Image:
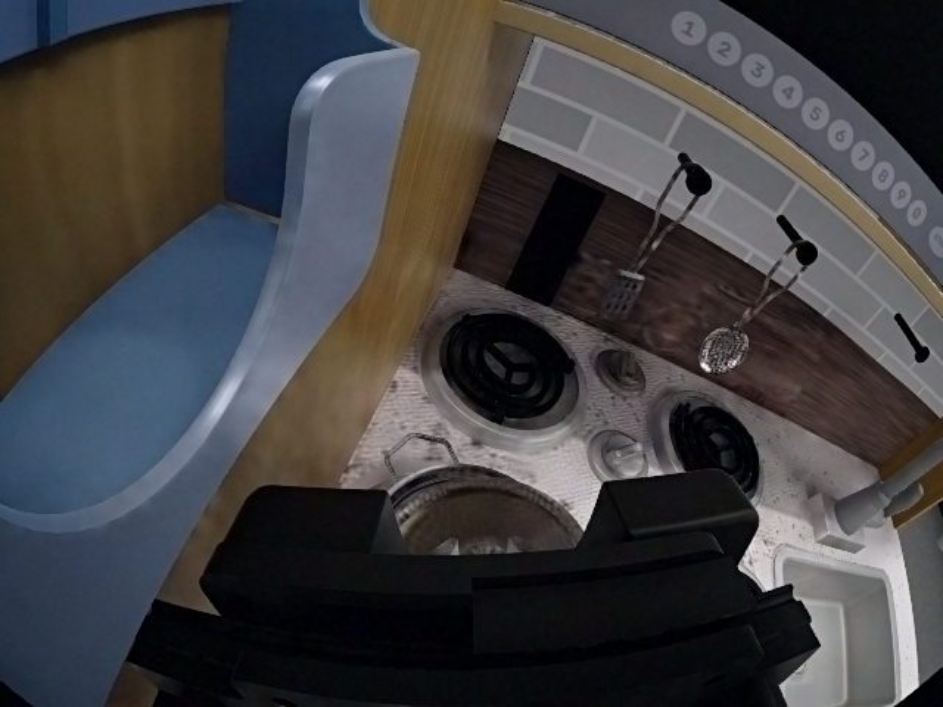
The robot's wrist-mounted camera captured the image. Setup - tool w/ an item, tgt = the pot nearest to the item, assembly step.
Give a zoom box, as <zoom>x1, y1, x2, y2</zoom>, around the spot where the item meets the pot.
<zoom>150, 237, 620, 707</zoom>
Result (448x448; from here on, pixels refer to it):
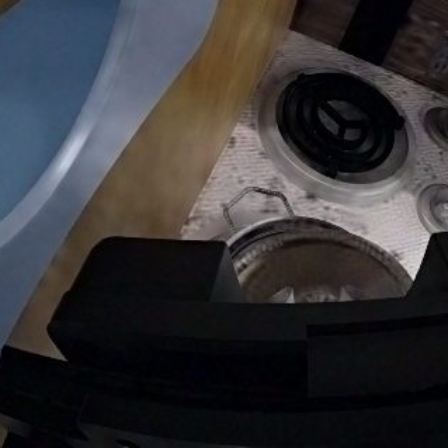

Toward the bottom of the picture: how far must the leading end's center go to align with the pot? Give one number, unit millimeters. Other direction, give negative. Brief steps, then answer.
Leading end at (317, 324), pot at (306, 307)
Gap along the axis ≈ 21.0 mm
Pushed straight in, it lands at (303, 333)
Its miss has a component of 26.3 px toward the bottom of the picture
Scale that way ≈ 1.97 px/mm
Offset = 26.3 / 1.97 = 13.4 mm
Final answer: -13.4

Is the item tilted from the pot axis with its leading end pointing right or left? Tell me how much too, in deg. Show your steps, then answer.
Leading end at (317, 324)
10 mm back along its center line: (317, 318)
If it were straight, that would be at (324, 319)
The difference has a component of 6.7 px left
At about 2.38 px/mm, that's 6.7 / 2.38 = 2.8 mm
Its back end leans asin(2.8 / 10) = 16° that way, so its leading end points right
Final answer: Right, 16°

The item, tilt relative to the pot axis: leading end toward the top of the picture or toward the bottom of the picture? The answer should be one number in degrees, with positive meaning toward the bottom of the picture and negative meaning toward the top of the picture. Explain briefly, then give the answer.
Leading end at (317, 324)
10 mm back along its center line: (317, 318)
If it were straight, that would be at (324, 319)
The difference has a component of 0.8 px toward the top of the picture
At about 2.33 px/mm, that's 0.8 / 2.33 = 0.3 mm
Its back end leans asin(0.3 / 10) = 2° that way, so its leading end points toward the bottom of the picture
Final answer: +2

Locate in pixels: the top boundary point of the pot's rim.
(306, 219)

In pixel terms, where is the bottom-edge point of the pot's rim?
(306, 406)

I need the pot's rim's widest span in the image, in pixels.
198 px

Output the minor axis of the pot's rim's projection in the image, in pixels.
182 px

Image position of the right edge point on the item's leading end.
(426, 317)

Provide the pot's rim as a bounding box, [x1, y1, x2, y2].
[204, 219, 397, 406]

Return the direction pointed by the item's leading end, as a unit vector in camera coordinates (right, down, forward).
[0.00, 0.70, 0.71]

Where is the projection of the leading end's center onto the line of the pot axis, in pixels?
(320, 295)
